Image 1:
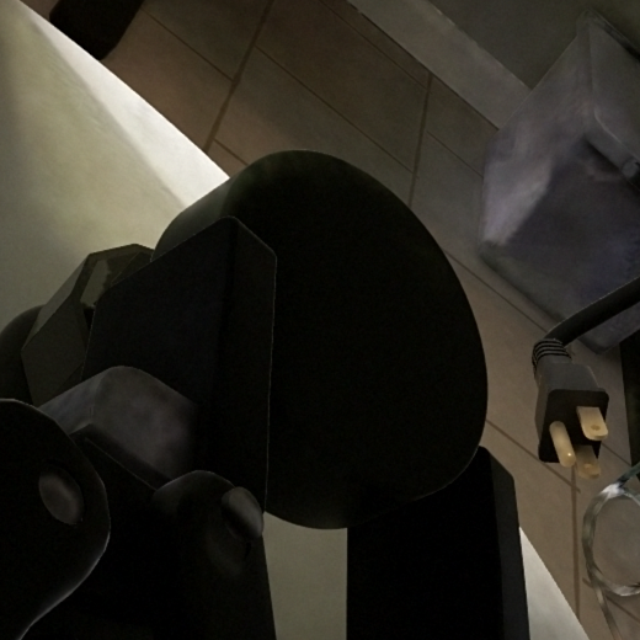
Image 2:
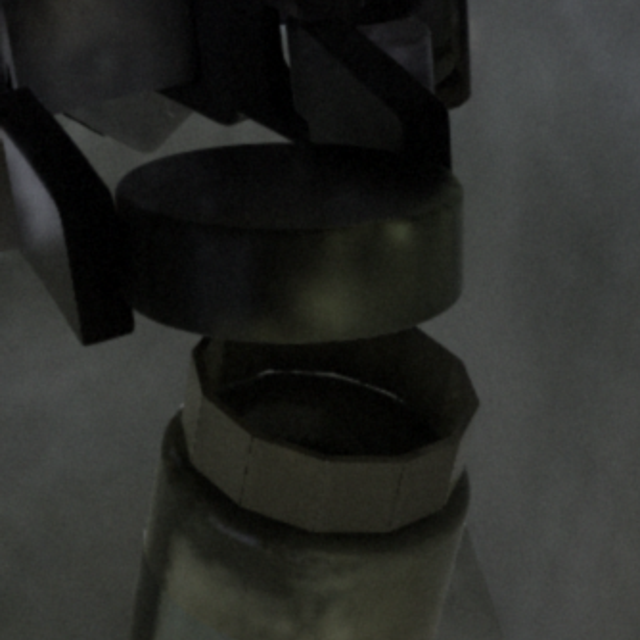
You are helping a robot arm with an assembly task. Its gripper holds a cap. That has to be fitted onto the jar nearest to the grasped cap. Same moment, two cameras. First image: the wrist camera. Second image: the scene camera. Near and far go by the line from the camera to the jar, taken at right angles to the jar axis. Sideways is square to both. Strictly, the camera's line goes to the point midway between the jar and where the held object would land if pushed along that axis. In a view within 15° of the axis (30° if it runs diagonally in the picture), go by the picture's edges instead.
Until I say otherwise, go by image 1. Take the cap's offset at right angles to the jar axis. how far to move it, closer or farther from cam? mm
farther, 2.8 mm
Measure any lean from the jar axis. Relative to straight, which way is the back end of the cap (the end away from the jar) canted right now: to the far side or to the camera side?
Camera side
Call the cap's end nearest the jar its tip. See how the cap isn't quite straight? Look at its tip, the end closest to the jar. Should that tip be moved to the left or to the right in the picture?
Right
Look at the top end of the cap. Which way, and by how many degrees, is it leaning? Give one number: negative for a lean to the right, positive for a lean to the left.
-11.4°
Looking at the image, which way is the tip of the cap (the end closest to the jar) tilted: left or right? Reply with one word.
left
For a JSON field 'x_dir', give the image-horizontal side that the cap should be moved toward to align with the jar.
left
